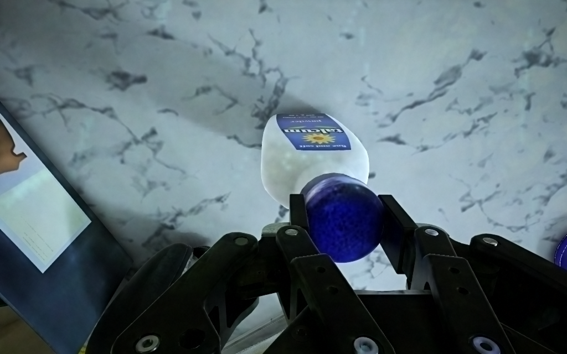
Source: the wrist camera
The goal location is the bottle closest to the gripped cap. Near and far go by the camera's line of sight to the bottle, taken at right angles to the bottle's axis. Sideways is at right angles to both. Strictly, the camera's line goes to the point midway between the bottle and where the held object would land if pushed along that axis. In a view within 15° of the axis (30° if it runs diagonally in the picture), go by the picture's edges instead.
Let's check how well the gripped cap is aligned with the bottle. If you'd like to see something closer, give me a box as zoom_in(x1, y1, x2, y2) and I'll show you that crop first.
zoom_in(260, 130, 400, 270)
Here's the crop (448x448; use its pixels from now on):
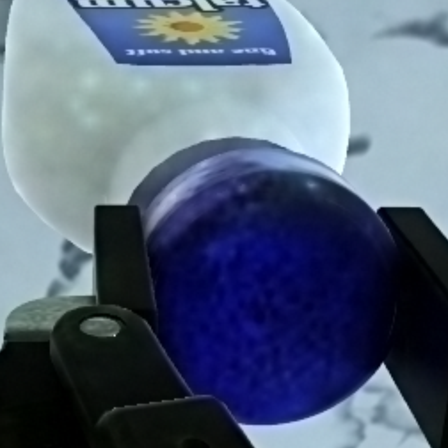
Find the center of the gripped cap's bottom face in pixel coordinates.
[253, 268]
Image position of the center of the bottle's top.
[226, 239]
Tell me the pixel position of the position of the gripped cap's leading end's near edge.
[201, 158]
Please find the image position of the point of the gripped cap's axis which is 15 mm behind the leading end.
[271, 306]
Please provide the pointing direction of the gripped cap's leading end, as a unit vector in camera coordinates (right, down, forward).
[-0.02, -0.26, 0.97]
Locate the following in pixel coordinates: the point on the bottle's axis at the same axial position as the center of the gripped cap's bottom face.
[236, 261]
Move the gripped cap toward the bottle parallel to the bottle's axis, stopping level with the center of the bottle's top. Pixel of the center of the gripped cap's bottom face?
[242, 246]
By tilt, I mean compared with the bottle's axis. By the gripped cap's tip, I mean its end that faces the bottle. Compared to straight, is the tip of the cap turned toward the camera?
No
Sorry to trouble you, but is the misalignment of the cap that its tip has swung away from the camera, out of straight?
Yes
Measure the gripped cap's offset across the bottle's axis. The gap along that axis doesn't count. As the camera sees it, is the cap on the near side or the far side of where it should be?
the far side
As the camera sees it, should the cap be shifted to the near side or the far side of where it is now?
the near side
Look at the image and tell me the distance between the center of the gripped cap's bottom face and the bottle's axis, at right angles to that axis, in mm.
3.1 mm
